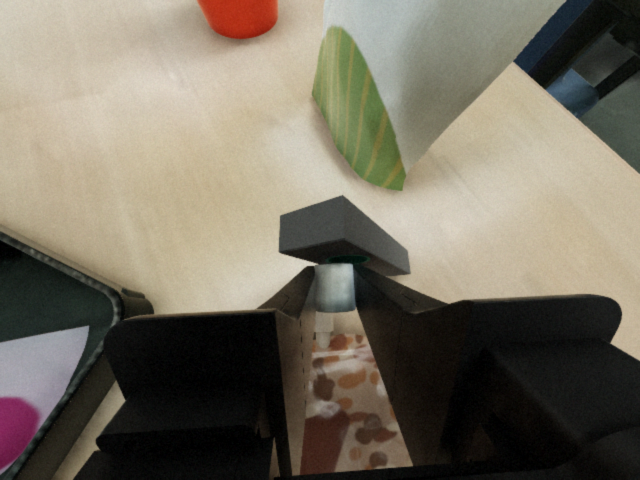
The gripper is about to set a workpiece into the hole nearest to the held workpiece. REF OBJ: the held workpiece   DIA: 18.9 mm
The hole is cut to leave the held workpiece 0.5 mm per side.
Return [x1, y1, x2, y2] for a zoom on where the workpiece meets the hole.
[260, 180, 400, 320]
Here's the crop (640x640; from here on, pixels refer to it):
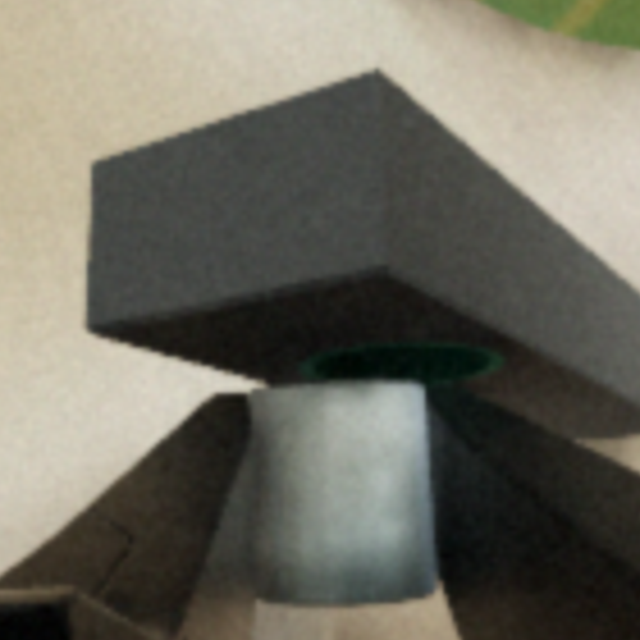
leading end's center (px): [335, 387]
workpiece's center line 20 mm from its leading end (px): [344, 581]
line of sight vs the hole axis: 78°
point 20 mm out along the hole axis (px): [410, 552]
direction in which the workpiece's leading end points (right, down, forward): [-0.03, -0.98, 0.21]
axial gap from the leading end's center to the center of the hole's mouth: 3.0 mm
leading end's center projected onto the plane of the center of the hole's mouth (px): [334, 360]
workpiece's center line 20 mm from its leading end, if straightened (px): [341, 582]

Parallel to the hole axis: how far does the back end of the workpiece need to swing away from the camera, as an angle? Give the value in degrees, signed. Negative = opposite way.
-6

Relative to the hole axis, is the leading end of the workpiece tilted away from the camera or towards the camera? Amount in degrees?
towards, 6°

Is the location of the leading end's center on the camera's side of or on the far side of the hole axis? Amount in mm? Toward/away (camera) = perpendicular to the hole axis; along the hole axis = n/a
Hard to tell from this view: somewhere between 12.0 mm to the camera's side and 1.0 mm to the camera's side. A closer look or another angle would help.
